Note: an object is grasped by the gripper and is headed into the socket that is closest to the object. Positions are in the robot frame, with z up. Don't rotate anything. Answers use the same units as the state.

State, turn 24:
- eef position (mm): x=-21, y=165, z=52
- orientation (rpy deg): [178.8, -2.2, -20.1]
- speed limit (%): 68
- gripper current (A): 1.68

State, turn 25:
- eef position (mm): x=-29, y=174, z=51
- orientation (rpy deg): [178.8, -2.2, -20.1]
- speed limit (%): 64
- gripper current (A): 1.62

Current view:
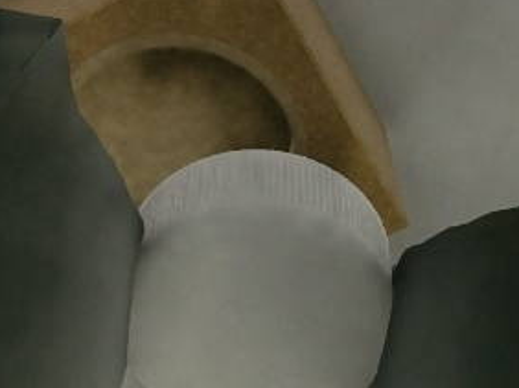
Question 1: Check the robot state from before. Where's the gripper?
x=-29, y=174, z=51
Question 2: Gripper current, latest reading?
1.62 A
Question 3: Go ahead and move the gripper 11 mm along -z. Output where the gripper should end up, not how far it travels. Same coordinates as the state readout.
x=-29, y=174, z=40
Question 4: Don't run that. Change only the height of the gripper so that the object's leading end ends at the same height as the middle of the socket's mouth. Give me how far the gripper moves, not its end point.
x=0, y=0, z=-20
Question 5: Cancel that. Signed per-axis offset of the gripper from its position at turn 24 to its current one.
x=-8, y=9, z=-1
